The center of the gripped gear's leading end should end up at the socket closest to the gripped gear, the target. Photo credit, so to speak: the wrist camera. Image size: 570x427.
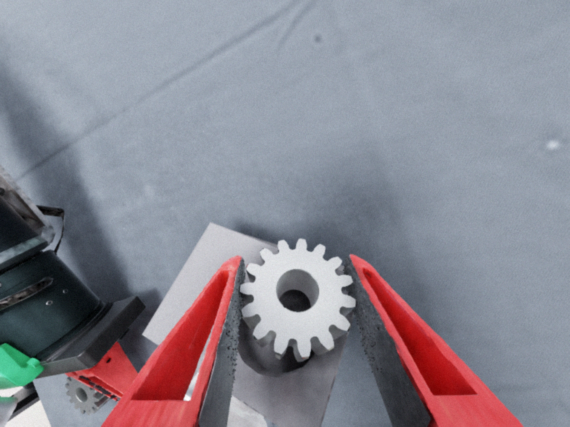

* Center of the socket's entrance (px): [275, 322]
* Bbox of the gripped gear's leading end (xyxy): [247, 262, 340, 361]
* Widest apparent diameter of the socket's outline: 101 px
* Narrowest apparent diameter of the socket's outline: 89 px
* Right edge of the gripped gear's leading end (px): [341, 307]
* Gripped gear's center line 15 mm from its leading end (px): [295, 297]
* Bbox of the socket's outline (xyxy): [232, 276, 321, 377]
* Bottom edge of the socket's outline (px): [274, 377]
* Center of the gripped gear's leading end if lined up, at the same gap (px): [272, 321]
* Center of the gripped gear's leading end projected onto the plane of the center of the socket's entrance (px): [296, 308]
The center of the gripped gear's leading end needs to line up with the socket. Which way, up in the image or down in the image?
Down
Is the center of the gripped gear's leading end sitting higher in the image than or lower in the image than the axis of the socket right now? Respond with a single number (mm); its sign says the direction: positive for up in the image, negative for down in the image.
+6.0
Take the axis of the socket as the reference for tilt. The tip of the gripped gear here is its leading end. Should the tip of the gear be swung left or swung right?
It should be swung right.
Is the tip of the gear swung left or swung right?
It's swung left.
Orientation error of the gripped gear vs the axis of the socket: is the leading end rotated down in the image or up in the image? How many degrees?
7 degrees down
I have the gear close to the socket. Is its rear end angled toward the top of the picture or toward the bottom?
Top
